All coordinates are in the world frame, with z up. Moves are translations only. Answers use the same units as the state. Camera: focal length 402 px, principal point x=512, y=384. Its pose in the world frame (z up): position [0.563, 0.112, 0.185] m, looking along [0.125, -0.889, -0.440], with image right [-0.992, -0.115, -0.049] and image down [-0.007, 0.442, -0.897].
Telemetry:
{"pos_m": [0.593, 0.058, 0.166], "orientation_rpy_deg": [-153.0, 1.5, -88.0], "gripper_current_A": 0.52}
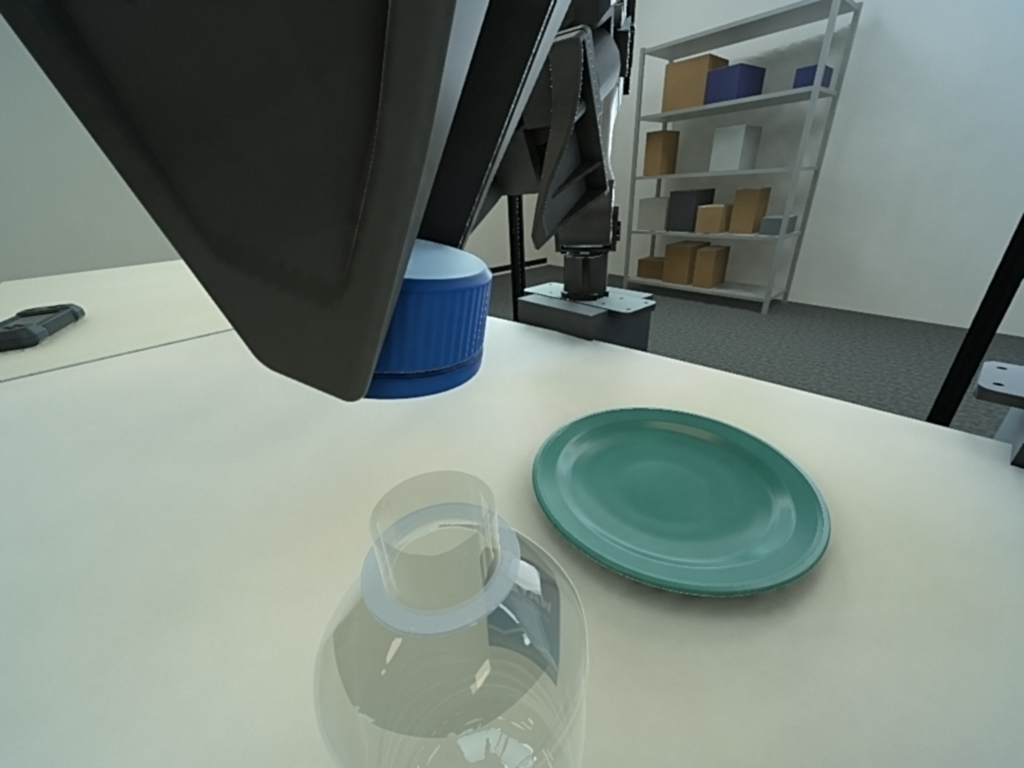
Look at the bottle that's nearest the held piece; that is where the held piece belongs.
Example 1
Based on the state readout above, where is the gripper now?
[0.593, 0.058, 0.166]
